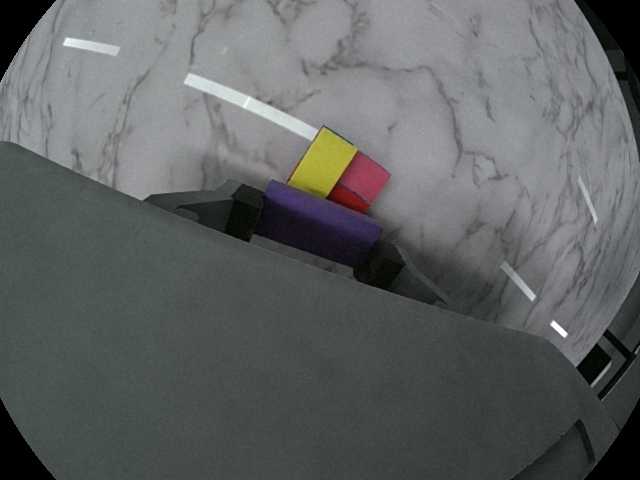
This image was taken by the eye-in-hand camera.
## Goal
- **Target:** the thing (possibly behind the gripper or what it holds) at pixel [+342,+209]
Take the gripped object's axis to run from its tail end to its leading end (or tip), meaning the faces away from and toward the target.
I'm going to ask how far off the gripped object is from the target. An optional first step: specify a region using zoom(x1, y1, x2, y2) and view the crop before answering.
zoom(240, 100, 440, 300)
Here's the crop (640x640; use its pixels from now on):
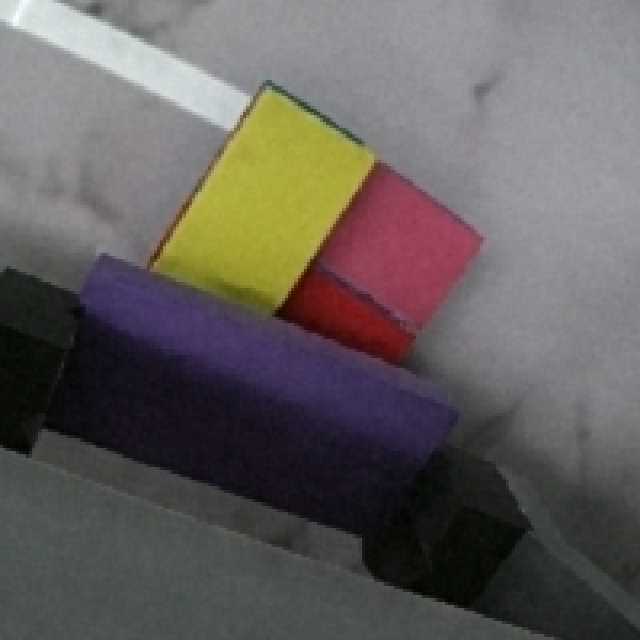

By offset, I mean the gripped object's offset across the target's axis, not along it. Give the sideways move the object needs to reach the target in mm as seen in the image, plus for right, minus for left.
+14.0 mm

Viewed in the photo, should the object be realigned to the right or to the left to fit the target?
Right

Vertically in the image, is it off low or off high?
High

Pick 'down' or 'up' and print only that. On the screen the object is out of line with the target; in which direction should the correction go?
down

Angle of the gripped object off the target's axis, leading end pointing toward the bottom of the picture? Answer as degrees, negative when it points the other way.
-8

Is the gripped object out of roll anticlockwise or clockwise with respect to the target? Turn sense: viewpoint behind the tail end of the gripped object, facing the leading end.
Anticlockwise

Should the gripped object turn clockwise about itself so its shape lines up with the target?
Yes
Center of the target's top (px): (327, 348)
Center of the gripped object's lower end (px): (247, 392)
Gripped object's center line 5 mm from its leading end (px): (249, 411)
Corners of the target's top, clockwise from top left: (301, 259), (419, 337), (351, 432), (233, 361)
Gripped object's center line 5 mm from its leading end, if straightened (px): (249, 406)
